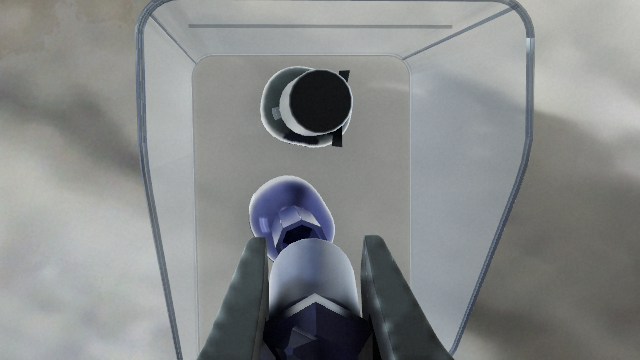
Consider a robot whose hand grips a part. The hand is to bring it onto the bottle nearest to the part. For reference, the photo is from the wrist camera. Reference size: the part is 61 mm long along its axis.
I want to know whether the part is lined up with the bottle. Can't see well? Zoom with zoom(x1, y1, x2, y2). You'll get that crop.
zoom(180, 150, 390, 360)
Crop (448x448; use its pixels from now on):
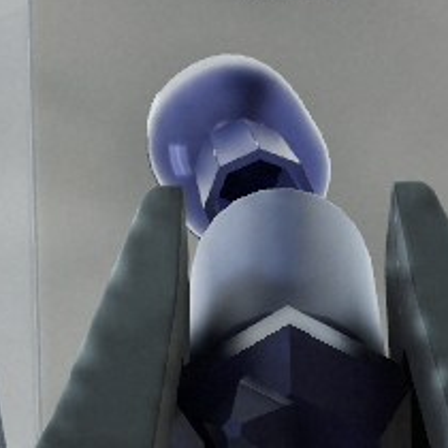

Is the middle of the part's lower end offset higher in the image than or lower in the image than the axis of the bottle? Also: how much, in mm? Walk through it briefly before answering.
Leading end at (281, 273), bottle at (261, 206)
Gap along the axis ≈ 35.0 mm
Pushed straight on, it lands at (261, 219)
Its miss has a component of 12.8 px toward the bottom of the picture
Scale that way ≈ 7.11 px/mm
Offset = 12.8 / 7.11 = 1.8 mm
Answer: 1.8 mm lower

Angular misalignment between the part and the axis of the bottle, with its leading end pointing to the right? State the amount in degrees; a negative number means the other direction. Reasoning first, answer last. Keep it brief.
Leading end at (281, 273)
30 mm back along its center line: (286, 370)
If it were straight, that would be at (307, 340)
The difference has a component of 20.4 px to the left
At about 10.42 px/mm, that's 20.4 / 10.42 = 2.0 mm
Its rear end leans asin(2.0 / 30) = 4° that way, so its leading end points to the right
Answer: 4

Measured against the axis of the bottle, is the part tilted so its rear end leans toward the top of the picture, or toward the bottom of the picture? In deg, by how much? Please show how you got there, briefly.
Leading end at (281, 273)
30 mm back along its center line: (286, 370)
If it were straight, that would be at (307, 340)
The difference has a component of 29.5 px toward the bottom of the picture
At about 10.27 px/mm, that's 29.5 / 10.27 = 2.9 mm
Its rear end leans asin(2.9 / 30) = 6° that way, so its leading end points toward the top of the picture
Answer: 6 degrees down
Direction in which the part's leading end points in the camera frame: [-0.03, -0.17, 0.99]
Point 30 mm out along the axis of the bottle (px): (278, 249)
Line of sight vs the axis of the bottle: 11 degrees
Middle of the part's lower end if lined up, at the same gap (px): (281, 257)
